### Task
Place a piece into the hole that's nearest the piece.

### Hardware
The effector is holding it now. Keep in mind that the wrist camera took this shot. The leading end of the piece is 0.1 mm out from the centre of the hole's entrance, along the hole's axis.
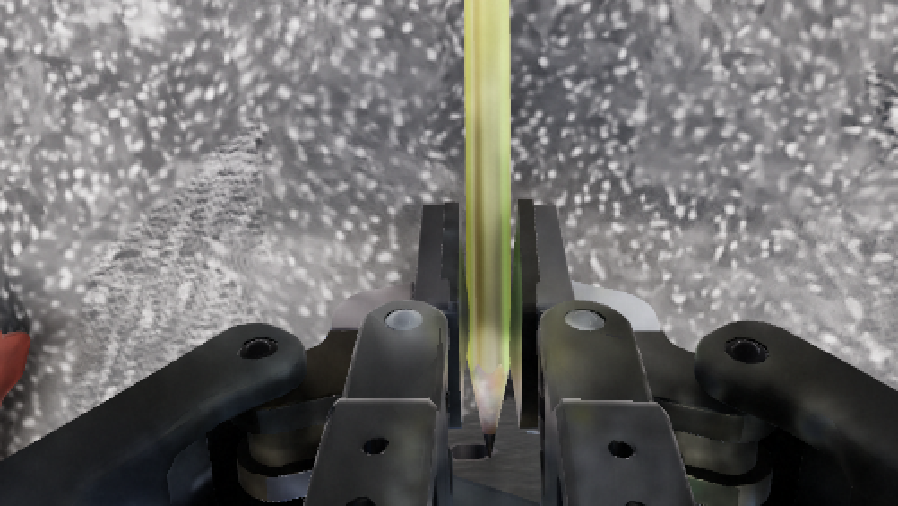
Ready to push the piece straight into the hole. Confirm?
No. Tilt the piece's tail end 3° left, pivoting on its leading end. Move the piece 3.6 mm left and 3.3 mm away from the camera. Then guide it straight in.
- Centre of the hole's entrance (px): (469, 451)
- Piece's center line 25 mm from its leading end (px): (488, 319)
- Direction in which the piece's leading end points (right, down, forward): [0.01, 1.00, 0.07]
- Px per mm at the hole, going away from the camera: 1.9
